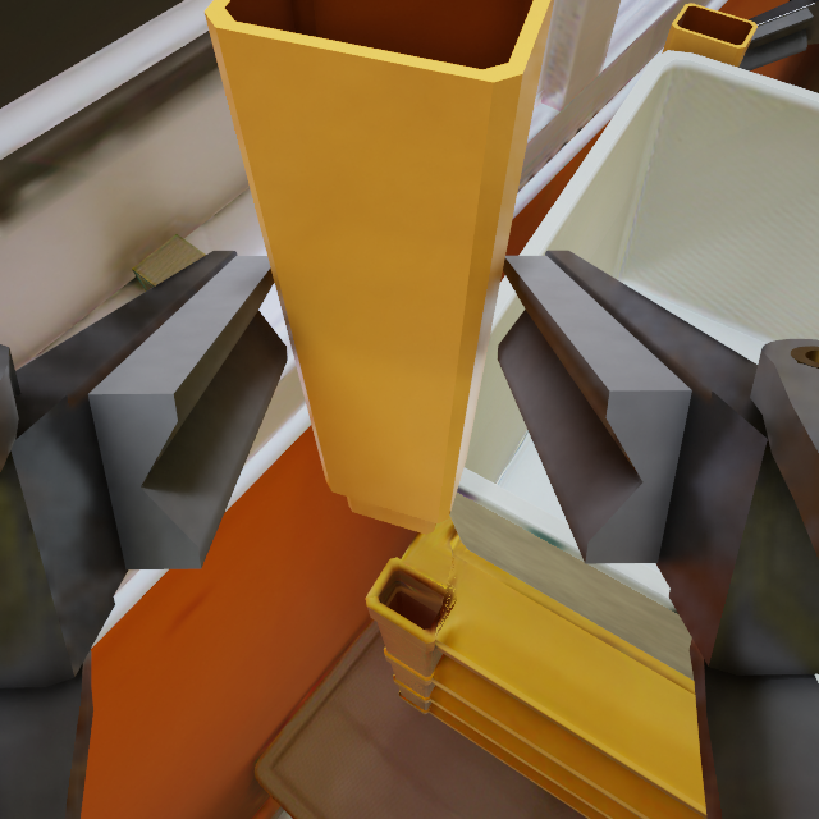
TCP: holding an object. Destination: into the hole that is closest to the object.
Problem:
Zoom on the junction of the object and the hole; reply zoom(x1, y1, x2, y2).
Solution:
zoom(220, 270, 650, 700)
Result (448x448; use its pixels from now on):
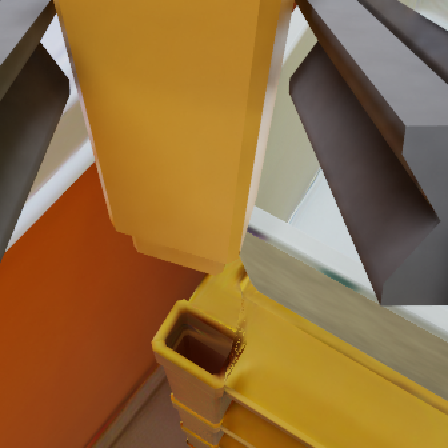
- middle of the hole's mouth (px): (199, 342)
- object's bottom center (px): (185, 237)
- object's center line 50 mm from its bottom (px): (183, 151)
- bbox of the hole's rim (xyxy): [161, 309, 236, 377]
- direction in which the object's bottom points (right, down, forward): [-0.01, 0.50, 0.87]
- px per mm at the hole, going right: 2.3
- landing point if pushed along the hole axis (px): (193, 334)
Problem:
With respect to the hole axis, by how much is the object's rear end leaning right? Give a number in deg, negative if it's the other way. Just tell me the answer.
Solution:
1
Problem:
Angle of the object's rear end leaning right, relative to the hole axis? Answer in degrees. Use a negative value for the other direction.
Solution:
1
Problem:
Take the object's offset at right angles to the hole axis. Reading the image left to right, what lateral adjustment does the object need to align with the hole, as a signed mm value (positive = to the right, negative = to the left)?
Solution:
+3 mm
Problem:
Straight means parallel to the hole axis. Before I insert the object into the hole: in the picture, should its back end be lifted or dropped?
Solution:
Dropped
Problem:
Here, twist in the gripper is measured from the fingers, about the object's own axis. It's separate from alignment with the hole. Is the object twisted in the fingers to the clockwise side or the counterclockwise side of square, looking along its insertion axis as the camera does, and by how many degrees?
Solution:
the clockwise side, 19 degrees
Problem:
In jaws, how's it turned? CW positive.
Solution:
+19°
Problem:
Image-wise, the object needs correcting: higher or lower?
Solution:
Lower
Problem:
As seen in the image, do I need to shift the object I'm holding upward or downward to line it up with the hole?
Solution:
downward
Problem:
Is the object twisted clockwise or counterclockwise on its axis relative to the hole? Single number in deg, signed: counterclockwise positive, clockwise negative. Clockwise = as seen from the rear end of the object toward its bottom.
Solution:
14
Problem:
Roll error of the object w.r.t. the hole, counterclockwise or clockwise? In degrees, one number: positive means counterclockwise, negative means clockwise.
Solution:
14
